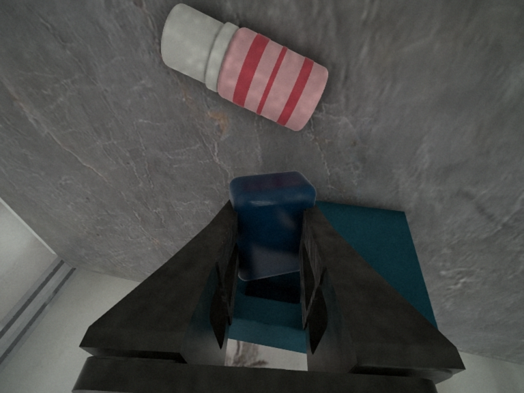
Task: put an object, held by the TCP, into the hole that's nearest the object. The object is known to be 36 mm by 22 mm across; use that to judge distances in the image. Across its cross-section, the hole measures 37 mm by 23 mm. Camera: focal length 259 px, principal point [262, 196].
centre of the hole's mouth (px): [272, 280]
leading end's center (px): [268, 264]
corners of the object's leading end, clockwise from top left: [234, 257], [292, 247], [305, 271], [241, 284]
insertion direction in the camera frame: [0.00, 0.71, 0.71]
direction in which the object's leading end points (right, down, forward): [-0.01, 0.86, 0.51]
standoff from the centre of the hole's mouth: 17 mm
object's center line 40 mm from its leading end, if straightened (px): [270, 214]
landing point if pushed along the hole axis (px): [268, 279]
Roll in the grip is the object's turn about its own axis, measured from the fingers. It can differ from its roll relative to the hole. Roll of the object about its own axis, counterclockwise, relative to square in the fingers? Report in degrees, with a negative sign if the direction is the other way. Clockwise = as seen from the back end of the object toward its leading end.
17.7
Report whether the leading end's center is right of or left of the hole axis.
left
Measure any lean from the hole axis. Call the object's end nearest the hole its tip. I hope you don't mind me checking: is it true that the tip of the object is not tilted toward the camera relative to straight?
No
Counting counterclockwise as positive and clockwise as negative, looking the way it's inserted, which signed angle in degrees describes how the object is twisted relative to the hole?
24.8°
